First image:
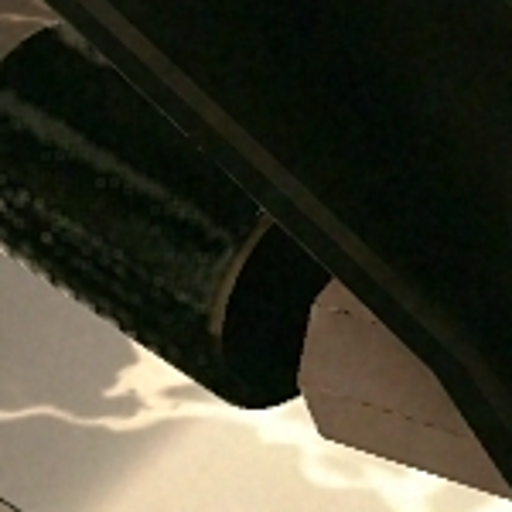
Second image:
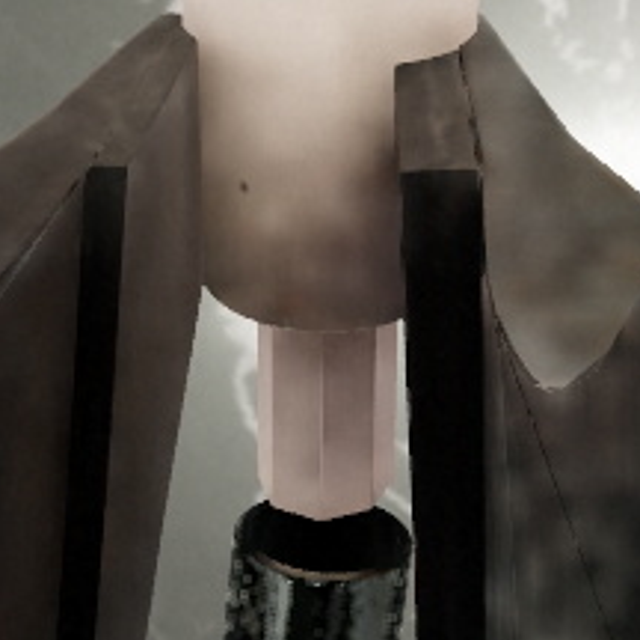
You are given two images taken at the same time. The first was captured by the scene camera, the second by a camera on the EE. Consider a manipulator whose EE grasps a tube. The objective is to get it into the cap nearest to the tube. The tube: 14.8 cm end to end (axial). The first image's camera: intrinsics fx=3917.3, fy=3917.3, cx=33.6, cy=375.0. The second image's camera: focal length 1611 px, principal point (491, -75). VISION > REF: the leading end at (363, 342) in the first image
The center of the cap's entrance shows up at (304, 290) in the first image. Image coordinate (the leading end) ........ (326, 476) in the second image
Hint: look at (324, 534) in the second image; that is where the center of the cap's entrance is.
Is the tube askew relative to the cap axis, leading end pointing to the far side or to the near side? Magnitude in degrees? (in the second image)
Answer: 11° to the far side

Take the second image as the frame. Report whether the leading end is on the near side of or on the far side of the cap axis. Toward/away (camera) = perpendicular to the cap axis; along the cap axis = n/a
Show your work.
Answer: The second image: leading end at (326, 476), cap at (324, 534)
The first image: leading end at (363, 342), cap at (304, 290)
Let g be the gap along the axis, d the offset away from the second image's camera, and s the offset to the right in the second image
s ≈ -0.4 mm
In the second image it looks 5.2 mm out along the axis: 0.89 g + 0.46 d = 5.2
In the first image it looks 0.9 mm across the axis (down is positive): 0.75 d + 0.66 s = 0.9
Solving: g = 5.0 mm, d = 1.6 mm
=> far side

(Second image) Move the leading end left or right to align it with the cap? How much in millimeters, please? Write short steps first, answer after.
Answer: Leading end at (326, 476), cap at (324, 534)
Gap along the axis ≈ 5.0 mm
Pushed straight in, it lands at (320, 525)
Its miss has a component of 4.6 px left
Scale that way ≈ 10.34 px/mm
Offset = 4.6 / 10.34 = 0.4 mm
=> 0.4 mm right

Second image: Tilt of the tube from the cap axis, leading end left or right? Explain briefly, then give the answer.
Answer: Leading end at (326, 476)
30 mm back along its center line: (329, 196)
If it were straight, that would be at (361, 175)
The difference has a component of 29.0 px left
At about 10.76 px/mm, that's 29.0 / 10.76 = 2.7 mm
Its tail end leans asin(2.7 / 30) = 5° that way, so its leading end points right
=> right

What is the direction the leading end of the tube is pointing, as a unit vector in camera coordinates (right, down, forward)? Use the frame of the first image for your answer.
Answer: [-0.73, -0.25, 0.64]

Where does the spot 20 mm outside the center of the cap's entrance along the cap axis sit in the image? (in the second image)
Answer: (347, 334)

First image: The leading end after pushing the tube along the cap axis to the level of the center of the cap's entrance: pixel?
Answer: (307, 308)

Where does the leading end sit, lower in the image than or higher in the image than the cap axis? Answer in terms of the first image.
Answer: lower
